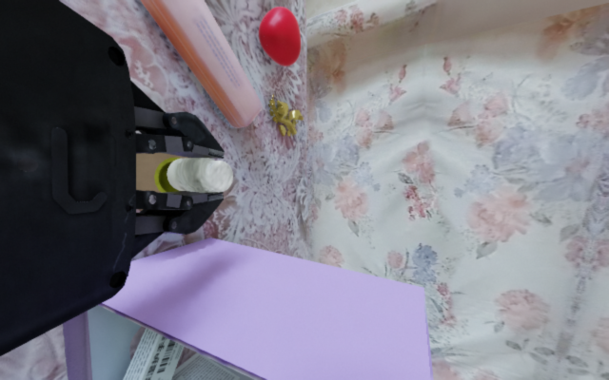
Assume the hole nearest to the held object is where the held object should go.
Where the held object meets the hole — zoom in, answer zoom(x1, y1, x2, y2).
zoom(120, 110, 250, 240)
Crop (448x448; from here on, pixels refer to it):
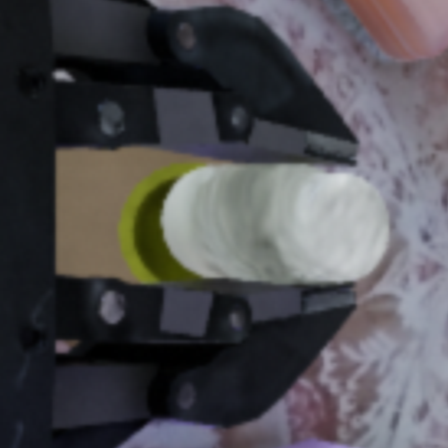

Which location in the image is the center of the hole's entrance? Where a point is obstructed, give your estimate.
(196, 232)

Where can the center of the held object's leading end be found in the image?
(216, 222)

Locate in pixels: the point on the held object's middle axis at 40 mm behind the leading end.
(338, 227)

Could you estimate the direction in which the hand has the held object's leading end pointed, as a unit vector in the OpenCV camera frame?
[-0.88, -0.06, 0.47]

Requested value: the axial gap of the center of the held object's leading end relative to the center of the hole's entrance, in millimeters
25.1 mm

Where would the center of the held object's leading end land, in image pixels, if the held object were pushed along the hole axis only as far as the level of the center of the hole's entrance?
(157, 218)

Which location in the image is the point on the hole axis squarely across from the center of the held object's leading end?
(255, 237)

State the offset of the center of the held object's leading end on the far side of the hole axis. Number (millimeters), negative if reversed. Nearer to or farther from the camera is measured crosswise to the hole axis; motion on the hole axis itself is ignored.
-9.4

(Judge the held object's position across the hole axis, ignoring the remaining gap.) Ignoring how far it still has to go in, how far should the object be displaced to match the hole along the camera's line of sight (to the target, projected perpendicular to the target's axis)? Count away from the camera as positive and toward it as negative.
+9.4 mm
